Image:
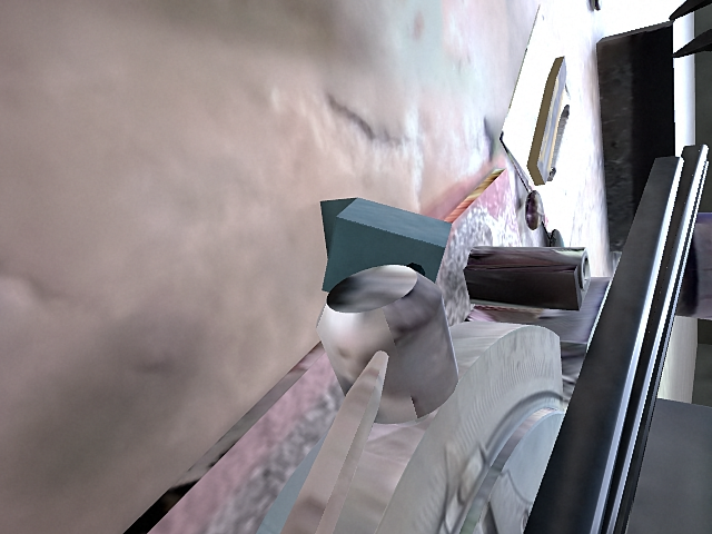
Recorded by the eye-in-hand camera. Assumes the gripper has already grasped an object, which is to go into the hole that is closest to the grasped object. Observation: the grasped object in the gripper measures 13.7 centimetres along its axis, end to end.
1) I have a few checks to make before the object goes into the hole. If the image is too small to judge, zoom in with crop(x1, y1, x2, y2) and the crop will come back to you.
crop(270, 210, 540, 480)
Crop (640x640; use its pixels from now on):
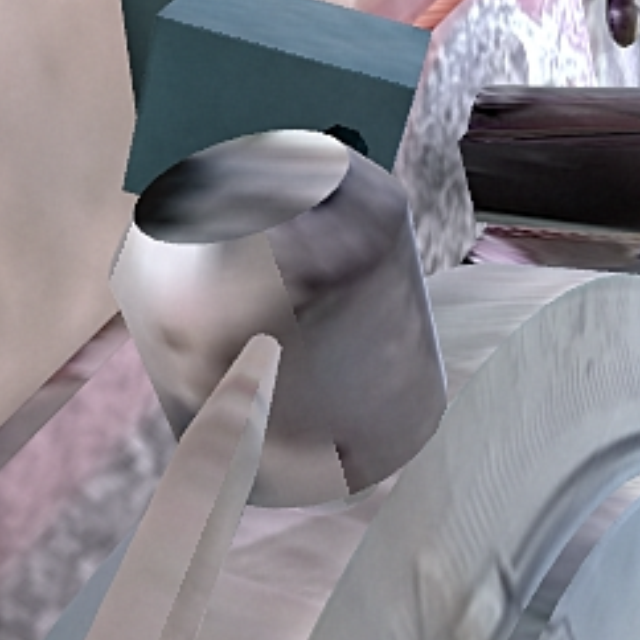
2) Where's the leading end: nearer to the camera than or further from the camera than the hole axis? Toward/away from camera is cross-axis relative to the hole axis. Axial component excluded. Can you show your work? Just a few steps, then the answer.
Leading end at (265, 347), hole at (340, 151)
Gap along the axis ≈ 70.3 mm
Pushed straight in, it lands at (347, 138)
Its miss has a component of 14.4 px nearer to the camera
Scale that way ≈ 5.28 px/mm
Offset = 14.4 / 5.28 = 2.7 mm
Answer: nearer
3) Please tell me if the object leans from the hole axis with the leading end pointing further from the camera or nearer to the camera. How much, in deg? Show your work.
Leading end at (265, 347)
30 mm back along its center line: (189, 526)
If it were straight, that would be at (200, 512)
The difference has a component of 17.9 px further from the camera
At about 8.16 px/mm, that's 17.9 / 8.16 = 2.2 mm
Its rear end leans asin(2.2 / 30) = 4° that way, so its leading end points nearer to the camera
Answer: 4° nearer
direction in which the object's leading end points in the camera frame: [0.29, -0.41, 0.87]
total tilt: 4°
